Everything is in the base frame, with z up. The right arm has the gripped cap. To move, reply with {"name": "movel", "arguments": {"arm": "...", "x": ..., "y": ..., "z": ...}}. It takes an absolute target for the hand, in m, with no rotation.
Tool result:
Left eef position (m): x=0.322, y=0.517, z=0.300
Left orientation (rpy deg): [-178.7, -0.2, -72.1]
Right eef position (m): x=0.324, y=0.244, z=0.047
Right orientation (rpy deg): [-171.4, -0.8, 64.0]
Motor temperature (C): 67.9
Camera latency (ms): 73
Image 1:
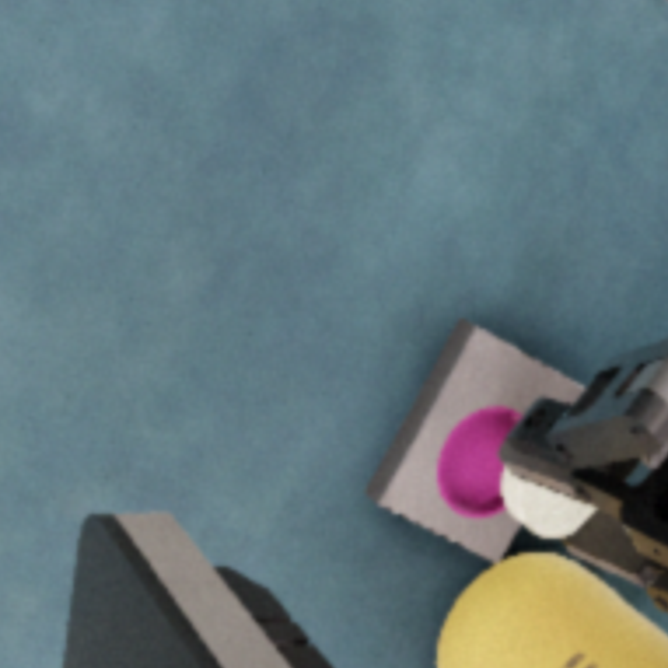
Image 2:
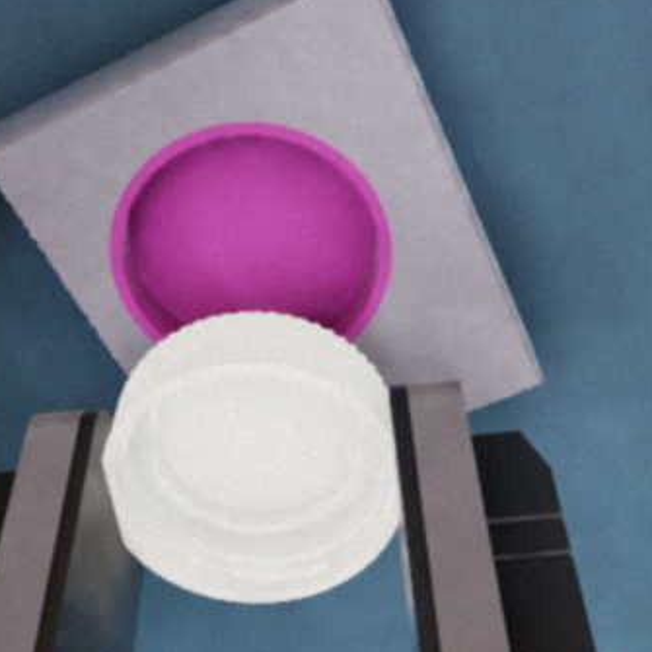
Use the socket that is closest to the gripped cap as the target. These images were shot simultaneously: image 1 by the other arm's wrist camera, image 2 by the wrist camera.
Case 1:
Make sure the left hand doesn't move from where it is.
{"name": "movel", "arguments": {"arm": "left", "x": 0.322, "y": 0.517, "z": 0.300}}

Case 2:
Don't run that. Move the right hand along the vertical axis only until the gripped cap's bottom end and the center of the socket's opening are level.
{"name": "movel", "arguments": {"arm": "right", "x": 0.324, "y": 0.244, "z": 0.022}}
